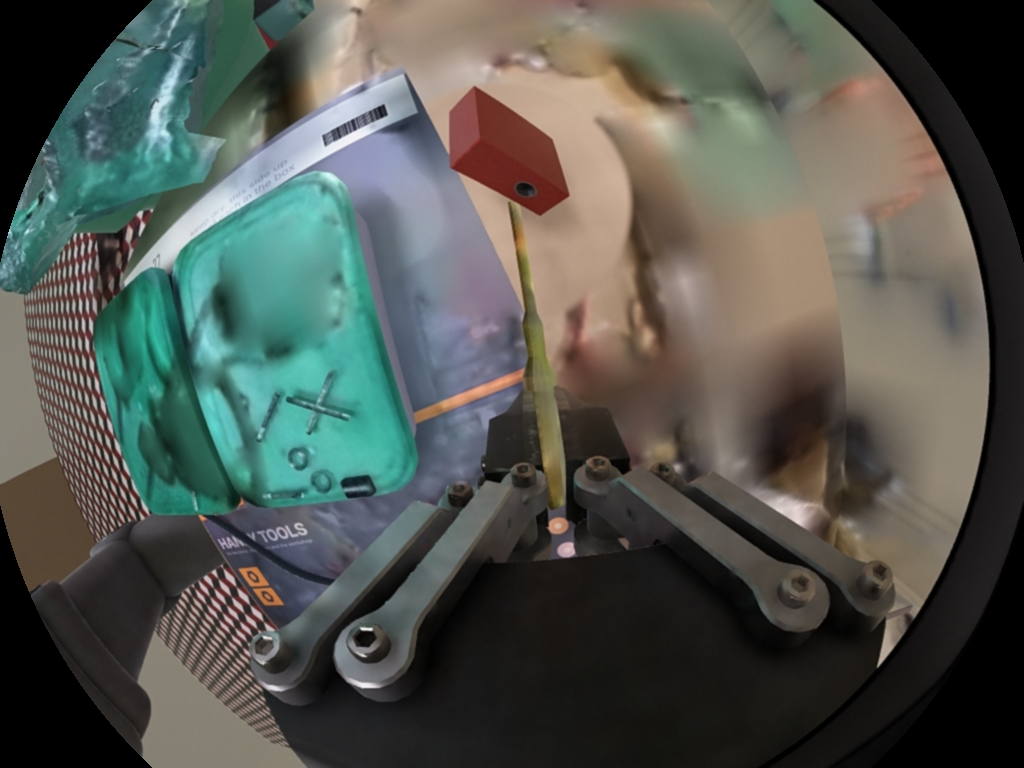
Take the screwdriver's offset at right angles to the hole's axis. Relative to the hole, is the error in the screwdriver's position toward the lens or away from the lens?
Toward the lens

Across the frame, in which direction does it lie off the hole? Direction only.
left

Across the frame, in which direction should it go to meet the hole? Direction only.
right

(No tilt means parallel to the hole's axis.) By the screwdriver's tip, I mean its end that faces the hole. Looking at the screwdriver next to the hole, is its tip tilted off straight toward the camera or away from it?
Its tip is tilted off toward the camera.

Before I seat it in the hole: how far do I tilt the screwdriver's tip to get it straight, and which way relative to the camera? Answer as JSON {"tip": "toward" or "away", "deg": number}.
{"tip": "away", "deg": 15.4}
